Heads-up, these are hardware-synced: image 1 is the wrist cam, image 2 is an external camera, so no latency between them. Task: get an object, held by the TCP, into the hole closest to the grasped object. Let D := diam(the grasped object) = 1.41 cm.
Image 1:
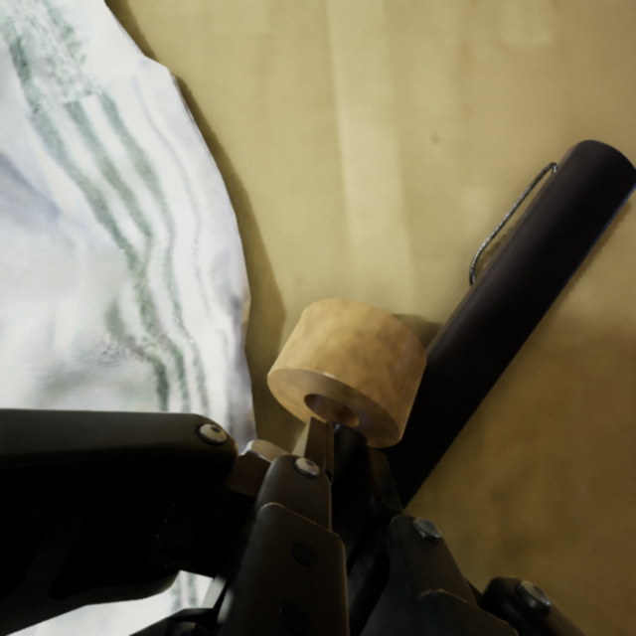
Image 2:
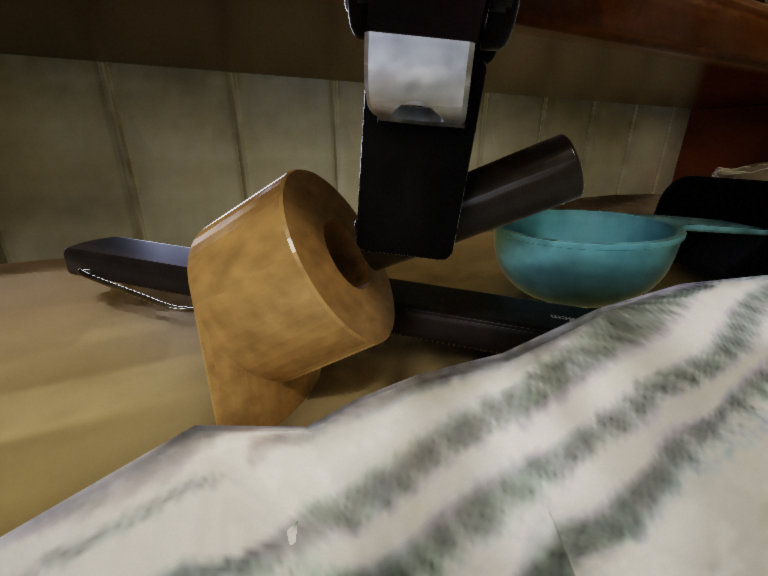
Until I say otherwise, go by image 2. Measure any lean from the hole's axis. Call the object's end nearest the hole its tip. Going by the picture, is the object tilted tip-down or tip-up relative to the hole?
tip-up
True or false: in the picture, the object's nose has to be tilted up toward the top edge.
False
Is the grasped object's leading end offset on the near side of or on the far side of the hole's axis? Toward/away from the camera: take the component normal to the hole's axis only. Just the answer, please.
far side
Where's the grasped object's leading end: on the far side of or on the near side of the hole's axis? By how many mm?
7.5 mm to the far side
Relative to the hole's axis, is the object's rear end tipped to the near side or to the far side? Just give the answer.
far side
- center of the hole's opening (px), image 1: (330, 410)
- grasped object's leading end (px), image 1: (348, 429)
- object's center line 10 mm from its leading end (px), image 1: (335, 460)
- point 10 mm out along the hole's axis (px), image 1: (317, 440)
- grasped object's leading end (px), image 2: (364, 246)
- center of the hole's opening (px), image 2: (347, 254)
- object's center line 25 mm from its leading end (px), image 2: (460, 208)
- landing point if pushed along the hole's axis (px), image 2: (358, 249)
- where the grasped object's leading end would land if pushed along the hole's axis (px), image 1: (350, 423)
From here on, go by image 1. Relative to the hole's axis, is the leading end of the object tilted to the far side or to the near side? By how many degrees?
6.8 deg to the near side
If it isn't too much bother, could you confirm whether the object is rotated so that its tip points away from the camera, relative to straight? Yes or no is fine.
No
